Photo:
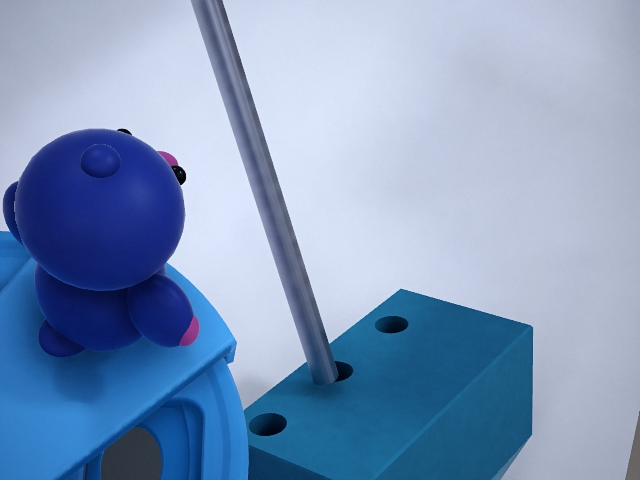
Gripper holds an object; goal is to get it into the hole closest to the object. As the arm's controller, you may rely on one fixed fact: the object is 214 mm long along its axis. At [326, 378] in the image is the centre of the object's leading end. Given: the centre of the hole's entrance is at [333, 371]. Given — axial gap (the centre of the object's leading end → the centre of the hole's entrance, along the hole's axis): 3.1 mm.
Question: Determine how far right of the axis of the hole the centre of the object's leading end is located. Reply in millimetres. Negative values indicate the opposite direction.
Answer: -2
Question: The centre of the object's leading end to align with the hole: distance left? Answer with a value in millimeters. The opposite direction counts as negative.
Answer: -2
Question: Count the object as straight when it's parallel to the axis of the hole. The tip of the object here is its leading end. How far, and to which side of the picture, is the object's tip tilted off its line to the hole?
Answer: 9° to the right
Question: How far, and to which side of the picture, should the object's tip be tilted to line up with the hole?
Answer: 9° to the left
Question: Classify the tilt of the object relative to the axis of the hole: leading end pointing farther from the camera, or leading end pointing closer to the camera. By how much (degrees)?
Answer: Closer, 1°
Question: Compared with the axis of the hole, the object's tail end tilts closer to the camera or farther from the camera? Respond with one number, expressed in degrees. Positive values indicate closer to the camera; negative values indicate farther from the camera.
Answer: -1
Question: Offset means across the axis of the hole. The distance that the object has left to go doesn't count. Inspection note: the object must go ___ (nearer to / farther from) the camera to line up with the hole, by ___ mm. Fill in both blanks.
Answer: Farther from, 8 mm
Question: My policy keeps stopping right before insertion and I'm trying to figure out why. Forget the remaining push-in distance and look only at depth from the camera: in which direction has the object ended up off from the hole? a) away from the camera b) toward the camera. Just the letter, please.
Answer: b
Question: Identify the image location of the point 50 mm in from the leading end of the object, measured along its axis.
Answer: [271, 181]
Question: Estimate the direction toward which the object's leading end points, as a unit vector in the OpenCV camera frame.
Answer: [0.23, 0.88, 0.42]
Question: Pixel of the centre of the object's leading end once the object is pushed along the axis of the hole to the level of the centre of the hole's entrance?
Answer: [327, 389]
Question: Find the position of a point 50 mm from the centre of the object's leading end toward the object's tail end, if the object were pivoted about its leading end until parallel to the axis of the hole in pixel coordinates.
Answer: [308, 177]
